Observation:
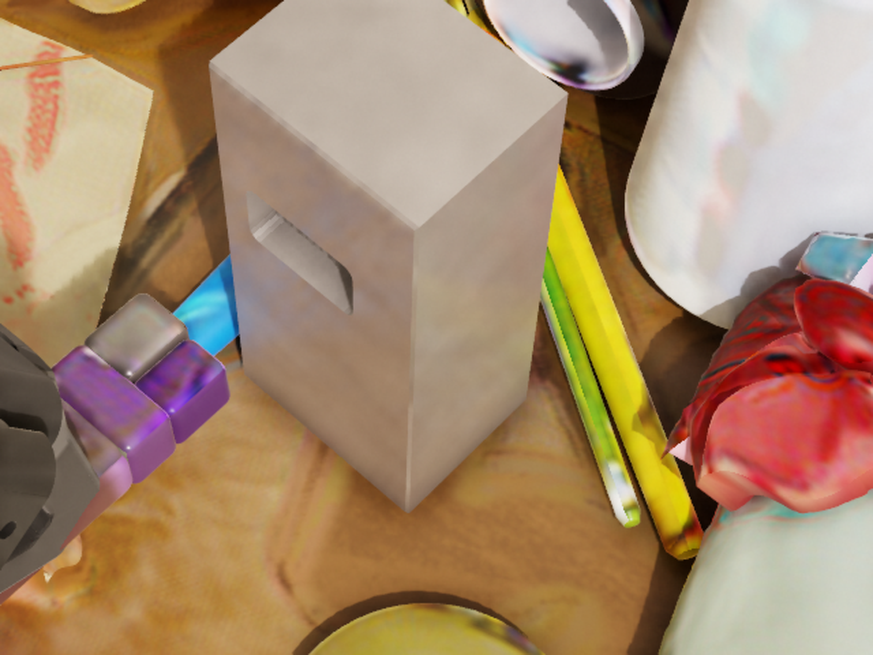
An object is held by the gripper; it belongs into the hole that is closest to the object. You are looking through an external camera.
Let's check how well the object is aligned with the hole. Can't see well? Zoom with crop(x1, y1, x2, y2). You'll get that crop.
crop(10, 80, 410, 480)
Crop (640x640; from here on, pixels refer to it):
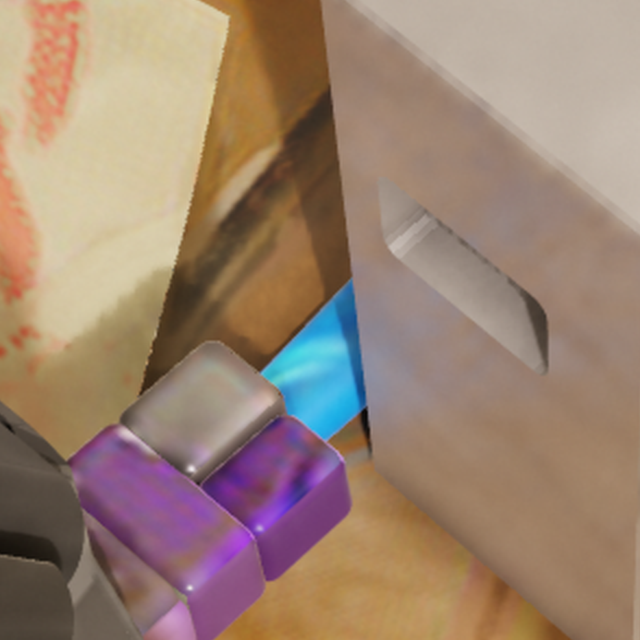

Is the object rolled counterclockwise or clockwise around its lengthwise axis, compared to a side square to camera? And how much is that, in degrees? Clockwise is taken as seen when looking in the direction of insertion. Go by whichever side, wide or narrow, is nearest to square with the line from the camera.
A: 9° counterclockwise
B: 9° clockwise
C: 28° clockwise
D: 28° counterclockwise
D

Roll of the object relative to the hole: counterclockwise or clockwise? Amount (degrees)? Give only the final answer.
counterclockwise, 3°

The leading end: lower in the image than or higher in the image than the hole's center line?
higher

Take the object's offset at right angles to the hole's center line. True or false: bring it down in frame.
True

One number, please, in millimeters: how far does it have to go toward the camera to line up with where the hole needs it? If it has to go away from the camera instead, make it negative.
-3 mm

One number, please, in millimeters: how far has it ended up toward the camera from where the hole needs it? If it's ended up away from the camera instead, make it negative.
+3 mm
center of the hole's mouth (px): (463, 276)
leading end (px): (288, 415)
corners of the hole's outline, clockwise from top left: (376, 168), (547, 308), (548, 383), (383, 247)
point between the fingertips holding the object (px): (38, 638)
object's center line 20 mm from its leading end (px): (146, 540)
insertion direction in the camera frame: [0.68, -0.63, 0.38]
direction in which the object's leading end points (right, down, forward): [0.67, -0.63, 0.39]
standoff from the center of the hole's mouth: 0.026 m
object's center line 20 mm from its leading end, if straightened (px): (146, 540)
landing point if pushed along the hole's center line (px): (463, 261)
